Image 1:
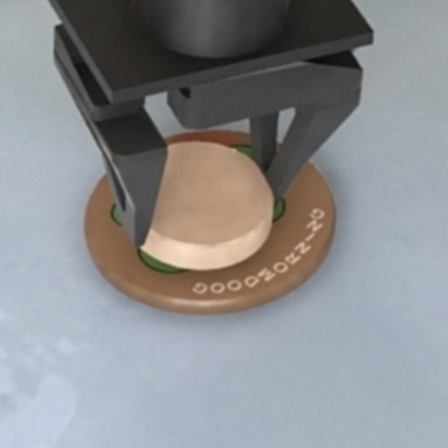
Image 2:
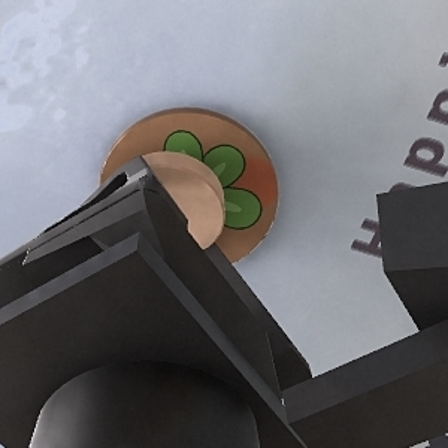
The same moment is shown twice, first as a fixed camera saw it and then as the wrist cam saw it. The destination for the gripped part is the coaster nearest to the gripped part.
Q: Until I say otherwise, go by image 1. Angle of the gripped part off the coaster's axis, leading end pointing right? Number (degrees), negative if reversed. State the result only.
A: -6
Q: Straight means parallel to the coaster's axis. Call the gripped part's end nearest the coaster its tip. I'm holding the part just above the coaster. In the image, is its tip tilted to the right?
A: No
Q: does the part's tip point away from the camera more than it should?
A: yes
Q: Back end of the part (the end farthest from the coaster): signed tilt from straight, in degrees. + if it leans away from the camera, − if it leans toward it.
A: -3°
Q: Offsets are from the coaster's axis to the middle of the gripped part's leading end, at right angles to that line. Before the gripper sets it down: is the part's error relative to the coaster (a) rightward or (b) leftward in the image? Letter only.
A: b
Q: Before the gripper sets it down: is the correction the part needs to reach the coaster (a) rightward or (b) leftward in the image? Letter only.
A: a
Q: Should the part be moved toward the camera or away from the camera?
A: away from the camera
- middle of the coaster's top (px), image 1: x=210, y=212
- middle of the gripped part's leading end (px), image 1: x=197, y=217
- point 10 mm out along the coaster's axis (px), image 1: x=208, y=193
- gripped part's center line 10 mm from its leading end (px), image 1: x=199, y=199
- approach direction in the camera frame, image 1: [0.00, 0.76, 0.65]
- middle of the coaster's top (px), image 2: x=187, y=197
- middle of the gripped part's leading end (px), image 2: x=169, y=197
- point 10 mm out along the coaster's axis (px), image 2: x=186, y=207
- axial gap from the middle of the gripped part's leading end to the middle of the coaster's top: 5.8 mm
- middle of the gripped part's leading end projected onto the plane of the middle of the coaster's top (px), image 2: x=170, y=192
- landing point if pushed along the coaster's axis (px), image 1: x=198, y=228
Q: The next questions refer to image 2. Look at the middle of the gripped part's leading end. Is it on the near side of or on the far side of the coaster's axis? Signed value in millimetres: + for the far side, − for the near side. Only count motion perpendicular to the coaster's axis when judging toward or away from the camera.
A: -1.9
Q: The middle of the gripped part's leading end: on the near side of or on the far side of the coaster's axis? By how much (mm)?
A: near side, 1.9 mm
